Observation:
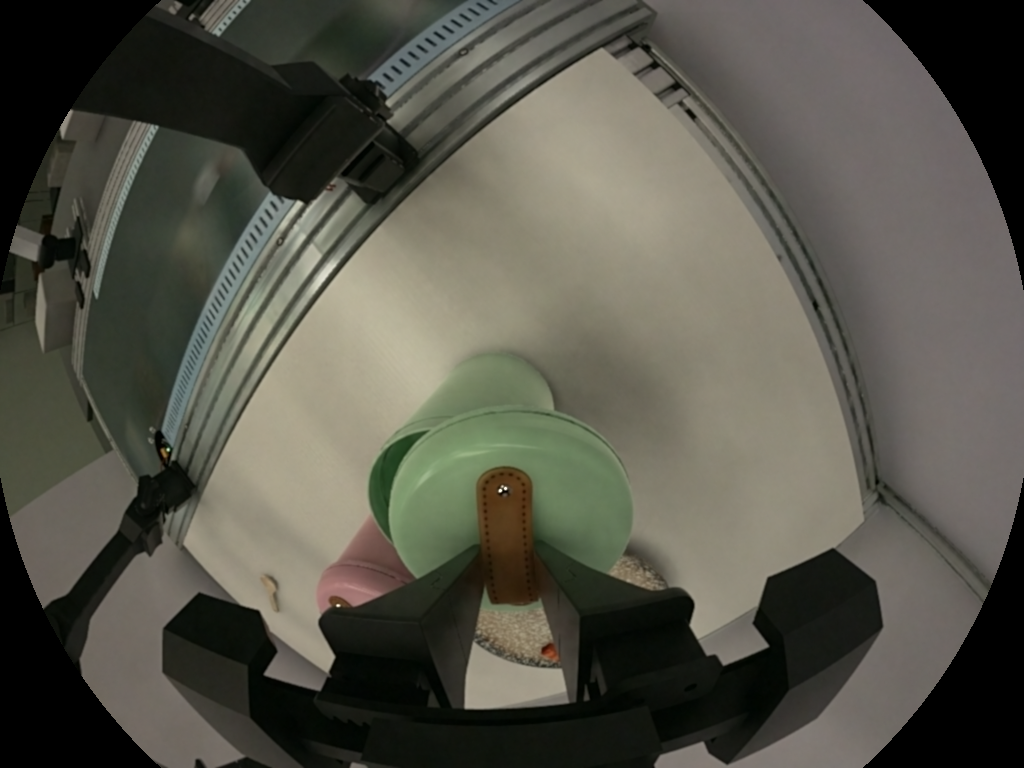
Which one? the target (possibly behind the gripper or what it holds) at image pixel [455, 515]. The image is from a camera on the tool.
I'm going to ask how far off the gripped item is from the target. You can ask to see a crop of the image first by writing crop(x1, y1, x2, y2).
crop(210, 190, 750, 730)
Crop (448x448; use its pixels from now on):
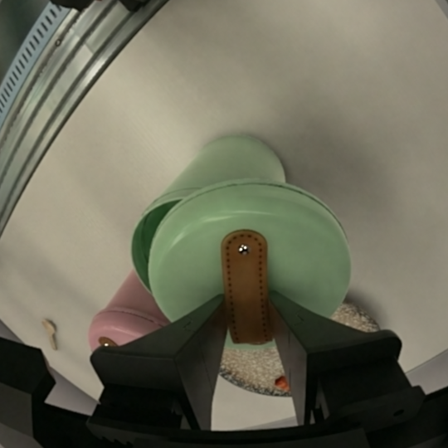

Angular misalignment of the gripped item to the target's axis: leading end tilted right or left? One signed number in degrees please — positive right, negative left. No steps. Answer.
-8

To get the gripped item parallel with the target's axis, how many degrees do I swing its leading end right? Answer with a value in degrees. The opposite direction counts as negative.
8

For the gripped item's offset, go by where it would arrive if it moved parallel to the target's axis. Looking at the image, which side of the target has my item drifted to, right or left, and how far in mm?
Right, 27.0 mm

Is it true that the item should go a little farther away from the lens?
Yes

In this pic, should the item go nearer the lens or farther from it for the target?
Farther
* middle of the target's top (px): [203, 269]
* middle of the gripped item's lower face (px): [250, 269]
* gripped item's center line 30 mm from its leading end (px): [252, 308]
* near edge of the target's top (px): [219, 199]
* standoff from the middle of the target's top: 13.8 mm
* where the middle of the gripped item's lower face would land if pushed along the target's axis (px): [252, 255]
